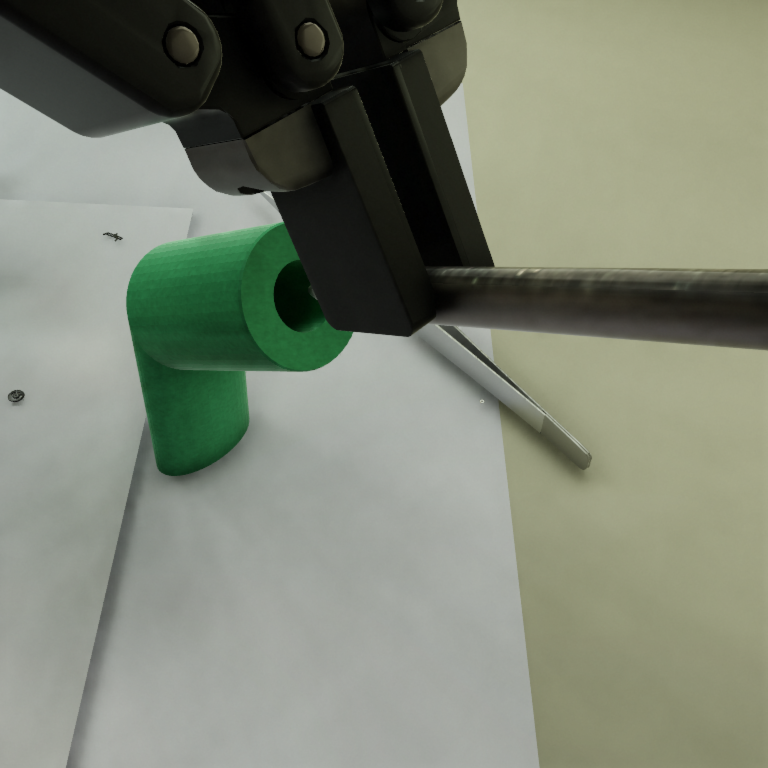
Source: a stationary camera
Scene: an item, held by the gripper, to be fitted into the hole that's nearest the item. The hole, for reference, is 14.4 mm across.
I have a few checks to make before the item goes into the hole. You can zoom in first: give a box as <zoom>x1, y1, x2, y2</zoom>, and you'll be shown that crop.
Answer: <zoom>180, 190, 340, 350</zoom>
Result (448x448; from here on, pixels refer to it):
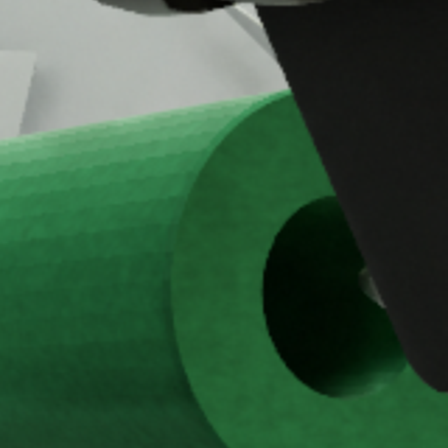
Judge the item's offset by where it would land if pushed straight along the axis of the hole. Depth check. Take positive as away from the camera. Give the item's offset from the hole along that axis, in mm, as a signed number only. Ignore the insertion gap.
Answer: -5
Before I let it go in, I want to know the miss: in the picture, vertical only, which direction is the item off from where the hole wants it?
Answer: Up
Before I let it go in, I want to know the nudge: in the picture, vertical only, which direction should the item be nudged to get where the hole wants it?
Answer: Down
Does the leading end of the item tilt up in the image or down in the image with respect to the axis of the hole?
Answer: up
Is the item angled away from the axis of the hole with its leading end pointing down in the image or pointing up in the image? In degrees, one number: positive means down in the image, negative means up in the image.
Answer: -4.2
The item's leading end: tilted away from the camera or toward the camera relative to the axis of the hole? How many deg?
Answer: away, 3.5°
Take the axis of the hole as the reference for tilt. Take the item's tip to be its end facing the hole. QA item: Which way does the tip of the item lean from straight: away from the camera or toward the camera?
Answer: The tip leans 3.5° away from the camera.
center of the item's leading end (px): (365, 280)
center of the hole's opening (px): (345, 297)
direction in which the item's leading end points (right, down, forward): [-0.63, -0.10, 0.77]
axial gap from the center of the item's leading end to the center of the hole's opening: 0.9 cm
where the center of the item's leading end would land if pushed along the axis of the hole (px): (287, 286)
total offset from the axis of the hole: 0.5 cm
